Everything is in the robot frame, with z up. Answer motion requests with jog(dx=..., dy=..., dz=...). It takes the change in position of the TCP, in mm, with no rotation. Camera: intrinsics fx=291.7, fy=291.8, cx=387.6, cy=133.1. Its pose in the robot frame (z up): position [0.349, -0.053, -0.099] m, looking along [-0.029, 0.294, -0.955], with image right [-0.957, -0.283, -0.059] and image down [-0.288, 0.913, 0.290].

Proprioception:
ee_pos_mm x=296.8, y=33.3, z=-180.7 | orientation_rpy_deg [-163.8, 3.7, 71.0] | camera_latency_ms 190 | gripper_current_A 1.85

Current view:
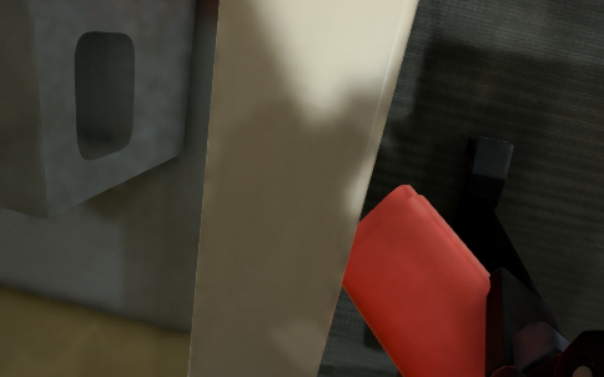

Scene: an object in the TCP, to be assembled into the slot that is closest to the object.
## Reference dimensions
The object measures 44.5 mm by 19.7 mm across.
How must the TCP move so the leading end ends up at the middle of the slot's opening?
jog(dx=102.4, dy=-20.8, dz=4.0)
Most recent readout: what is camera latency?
190 ms
